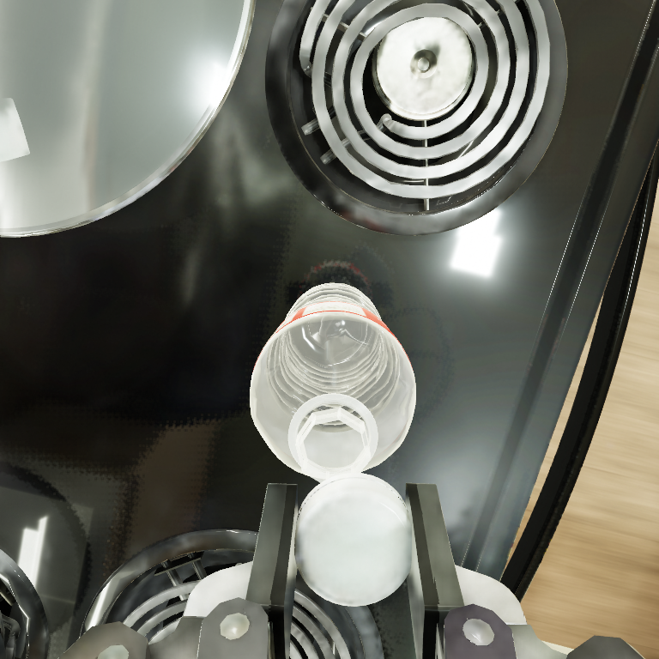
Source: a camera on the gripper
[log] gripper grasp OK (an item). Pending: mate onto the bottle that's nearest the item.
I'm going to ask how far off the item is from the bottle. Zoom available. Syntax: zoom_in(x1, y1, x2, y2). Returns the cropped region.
zoom_in(250, 340, 530, 620)
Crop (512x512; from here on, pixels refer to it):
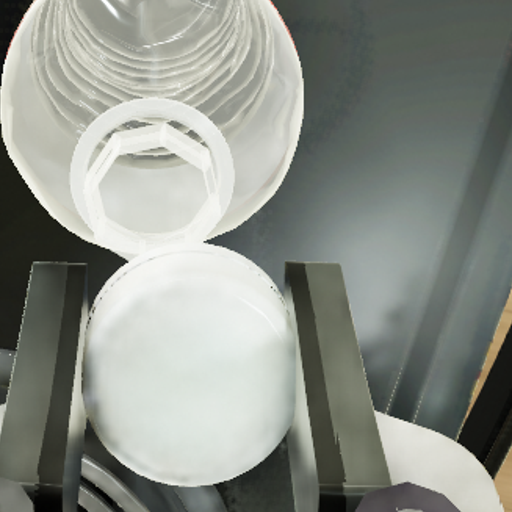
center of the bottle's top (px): (152, 204)
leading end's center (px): (188, 343)
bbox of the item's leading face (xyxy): [84, 241, 293, 444]
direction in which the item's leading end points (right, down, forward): [0.04, -0.05, 1.00]
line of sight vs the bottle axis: 24°
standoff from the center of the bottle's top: 3.15 cm
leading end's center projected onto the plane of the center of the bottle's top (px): (184, 236)
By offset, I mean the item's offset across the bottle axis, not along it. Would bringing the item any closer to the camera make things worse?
No
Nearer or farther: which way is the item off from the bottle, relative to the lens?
Farther
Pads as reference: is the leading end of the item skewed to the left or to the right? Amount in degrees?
right, 1°
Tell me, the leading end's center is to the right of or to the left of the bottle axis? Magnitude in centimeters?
right, 0.53 cm
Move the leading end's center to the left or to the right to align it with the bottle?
left
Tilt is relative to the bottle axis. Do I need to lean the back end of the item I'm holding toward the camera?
No.
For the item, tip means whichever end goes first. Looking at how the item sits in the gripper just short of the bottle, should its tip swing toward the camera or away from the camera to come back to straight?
Its tip should swing 8° toward the camera.
